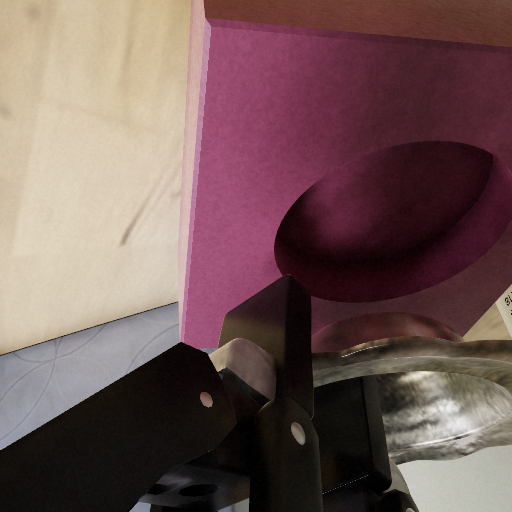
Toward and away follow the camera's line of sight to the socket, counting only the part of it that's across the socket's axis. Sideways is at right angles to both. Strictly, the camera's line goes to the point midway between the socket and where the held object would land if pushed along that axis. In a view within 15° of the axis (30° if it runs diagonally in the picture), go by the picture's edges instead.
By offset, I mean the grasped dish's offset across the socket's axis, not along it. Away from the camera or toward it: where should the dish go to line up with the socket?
Toward it
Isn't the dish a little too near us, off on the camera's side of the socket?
No
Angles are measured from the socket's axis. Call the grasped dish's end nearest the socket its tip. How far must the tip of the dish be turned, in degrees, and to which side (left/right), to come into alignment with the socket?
6.5 degrees, left
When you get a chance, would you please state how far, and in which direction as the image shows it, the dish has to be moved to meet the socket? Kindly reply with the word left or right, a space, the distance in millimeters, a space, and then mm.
right 13.1 mm
